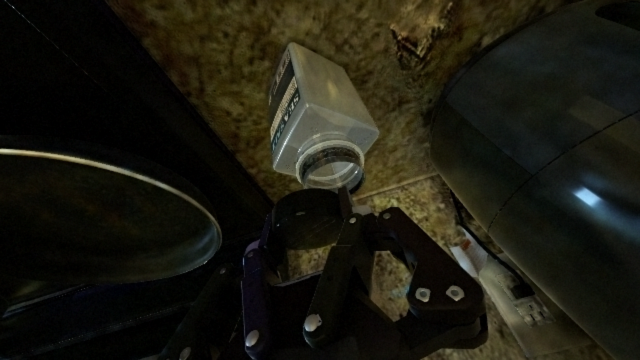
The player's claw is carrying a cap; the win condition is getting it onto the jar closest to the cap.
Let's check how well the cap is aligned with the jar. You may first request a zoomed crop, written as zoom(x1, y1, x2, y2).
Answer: zoom(220, 90, 410, 280)
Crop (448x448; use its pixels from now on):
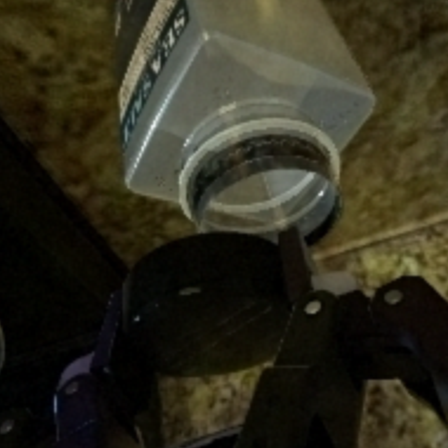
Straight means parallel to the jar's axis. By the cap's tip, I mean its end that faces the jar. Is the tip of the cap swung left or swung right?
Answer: It's swung right.
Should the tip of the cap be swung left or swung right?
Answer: It should be swung left.
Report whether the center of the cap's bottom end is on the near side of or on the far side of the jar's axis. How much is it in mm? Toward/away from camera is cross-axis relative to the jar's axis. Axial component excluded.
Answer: 10 mm to the far side
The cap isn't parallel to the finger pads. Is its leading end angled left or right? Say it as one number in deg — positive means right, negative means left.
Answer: 0.1
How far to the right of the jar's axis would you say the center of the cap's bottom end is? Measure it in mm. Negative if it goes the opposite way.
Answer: -24
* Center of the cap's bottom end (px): [210, 284]
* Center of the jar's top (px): [270, 220]
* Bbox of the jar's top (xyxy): [195, 165, 345, 265]
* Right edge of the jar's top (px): [345, 203]
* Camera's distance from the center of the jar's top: 17.0 cm
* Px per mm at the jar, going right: 3.1
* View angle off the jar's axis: 51.9°
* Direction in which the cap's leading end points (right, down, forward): [-0.15, -0.75, 0.64]
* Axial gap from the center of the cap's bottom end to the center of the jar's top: 12 mm
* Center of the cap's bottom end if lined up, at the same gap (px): [279, 249]
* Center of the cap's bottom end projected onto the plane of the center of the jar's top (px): [204, 255]
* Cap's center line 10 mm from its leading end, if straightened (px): [215, 311]
